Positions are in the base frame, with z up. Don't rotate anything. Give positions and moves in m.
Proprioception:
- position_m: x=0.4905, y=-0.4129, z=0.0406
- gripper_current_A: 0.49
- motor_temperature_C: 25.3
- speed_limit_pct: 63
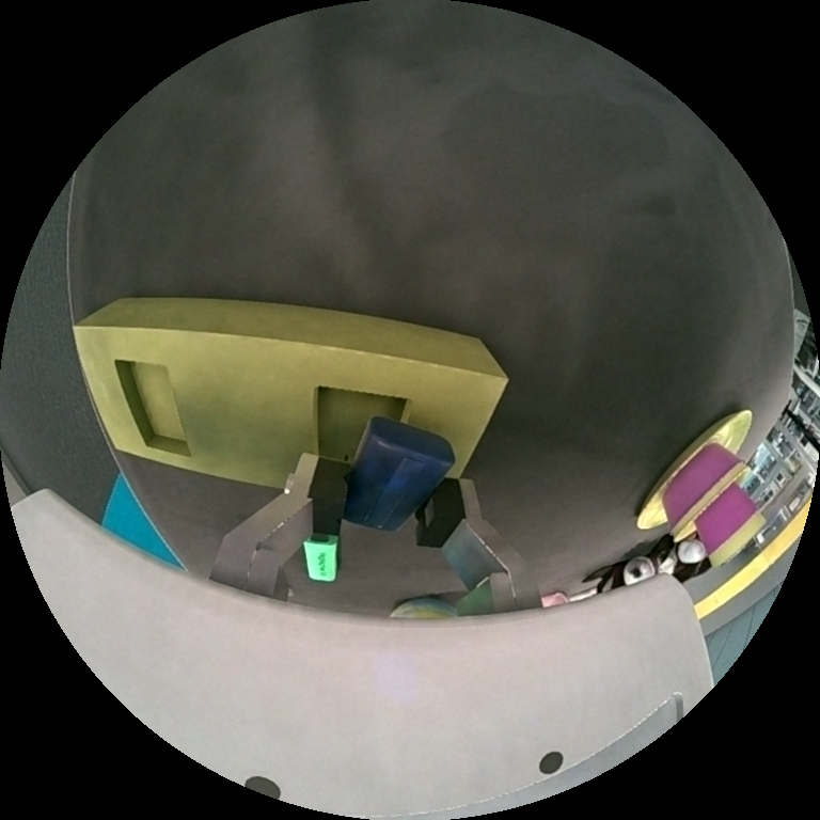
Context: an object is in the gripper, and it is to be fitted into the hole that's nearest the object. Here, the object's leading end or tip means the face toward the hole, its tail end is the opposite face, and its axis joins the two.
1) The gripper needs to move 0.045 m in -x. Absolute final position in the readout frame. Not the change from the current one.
x=0.4455, y=-0.4129, z=0.0406
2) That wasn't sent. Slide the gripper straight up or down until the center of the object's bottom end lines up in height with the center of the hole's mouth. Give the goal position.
x=0.4905, y=-0.4129, z=0.0350
